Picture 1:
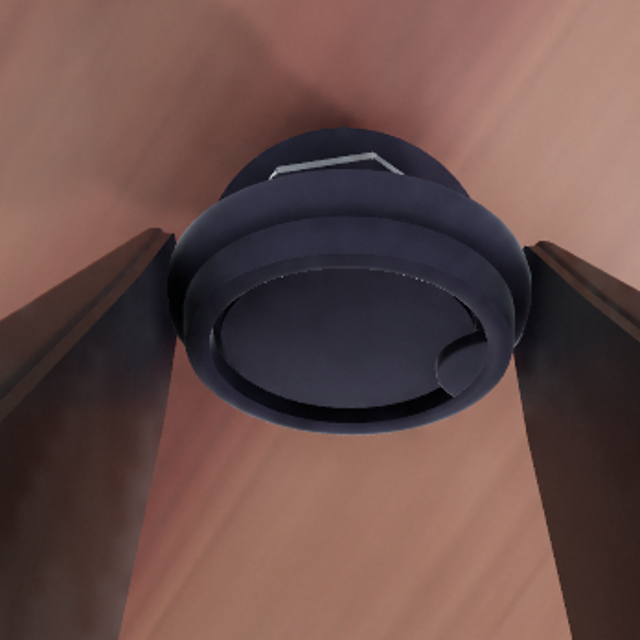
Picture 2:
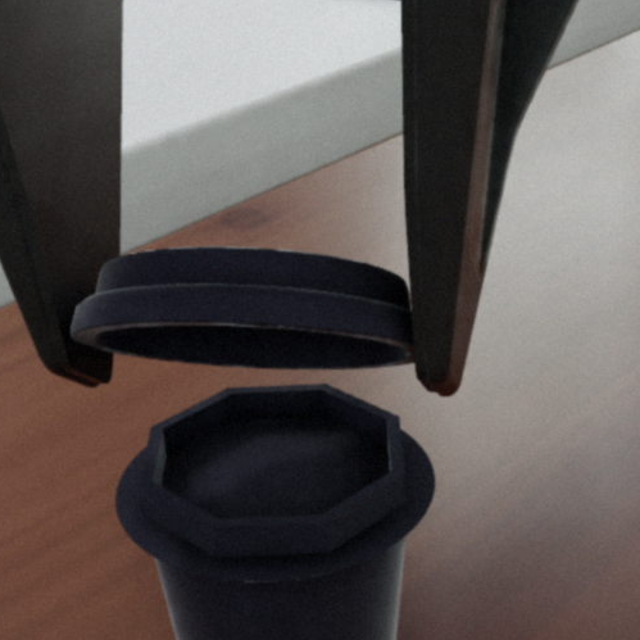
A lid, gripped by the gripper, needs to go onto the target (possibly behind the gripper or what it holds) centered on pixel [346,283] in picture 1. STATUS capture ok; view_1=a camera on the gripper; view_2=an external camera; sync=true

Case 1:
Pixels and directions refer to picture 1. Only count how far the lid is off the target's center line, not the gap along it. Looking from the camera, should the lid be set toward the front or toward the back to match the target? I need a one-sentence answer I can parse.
It should be set toward the back.
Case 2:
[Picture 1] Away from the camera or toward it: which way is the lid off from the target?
toward
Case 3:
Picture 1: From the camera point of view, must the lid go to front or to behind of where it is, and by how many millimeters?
To behind, 4.3 mm
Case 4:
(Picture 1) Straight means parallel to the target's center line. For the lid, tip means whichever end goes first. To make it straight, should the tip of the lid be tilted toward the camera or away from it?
The tip should be tilted 35° away from the camera.
